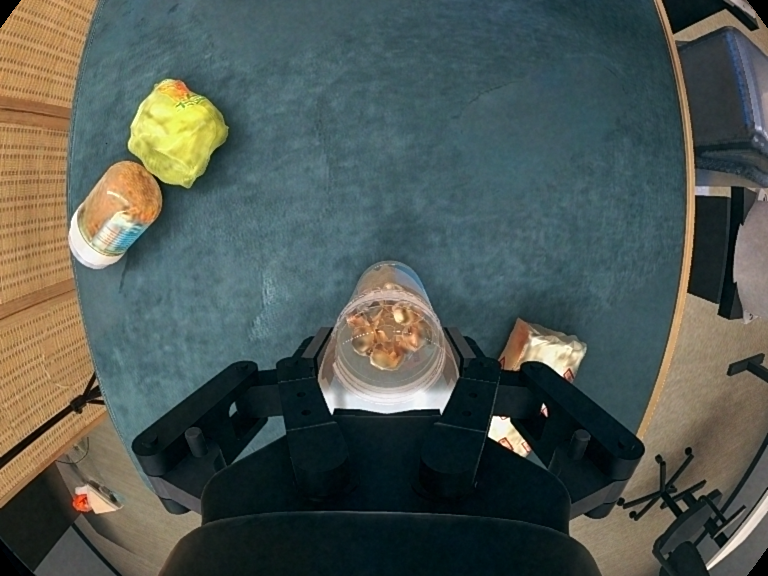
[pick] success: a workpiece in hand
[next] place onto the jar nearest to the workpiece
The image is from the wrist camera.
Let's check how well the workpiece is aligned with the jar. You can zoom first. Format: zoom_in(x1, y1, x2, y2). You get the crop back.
zoom_in(290, 270, 490, 470)
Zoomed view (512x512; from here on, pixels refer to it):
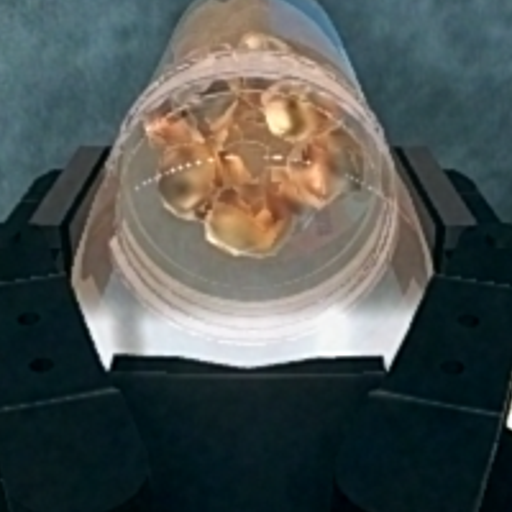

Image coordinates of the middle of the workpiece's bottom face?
(252,256)

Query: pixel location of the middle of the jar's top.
(249,219)

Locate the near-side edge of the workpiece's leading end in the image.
(257,104)

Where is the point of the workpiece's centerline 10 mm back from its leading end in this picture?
(252,293)

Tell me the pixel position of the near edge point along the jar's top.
(253,70)

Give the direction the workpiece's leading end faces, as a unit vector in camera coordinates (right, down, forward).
[0.01, -0.34, 0.94]

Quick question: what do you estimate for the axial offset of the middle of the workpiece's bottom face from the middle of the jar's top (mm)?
13

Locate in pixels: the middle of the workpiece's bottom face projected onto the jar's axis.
(248,254)

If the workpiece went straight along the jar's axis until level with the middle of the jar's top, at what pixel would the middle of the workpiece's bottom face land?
(253,221)

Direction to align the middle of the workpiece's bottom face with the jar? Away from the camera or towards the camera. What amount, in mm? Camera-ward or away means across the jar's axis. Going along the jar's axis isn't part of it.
0 mm

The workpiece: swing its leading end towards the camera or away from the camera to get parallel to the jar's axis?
Away

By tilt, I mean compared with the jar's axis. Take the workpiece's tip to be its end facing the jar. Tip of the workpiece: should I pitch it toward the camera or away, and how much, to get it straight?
Away, 6°

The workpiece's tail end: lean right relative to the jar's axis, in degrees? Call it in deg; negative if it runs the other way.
1

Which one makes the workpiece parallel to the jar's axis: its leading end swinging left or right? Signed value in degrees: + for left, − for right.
-1

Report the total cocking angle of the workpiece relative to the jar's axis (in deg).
6
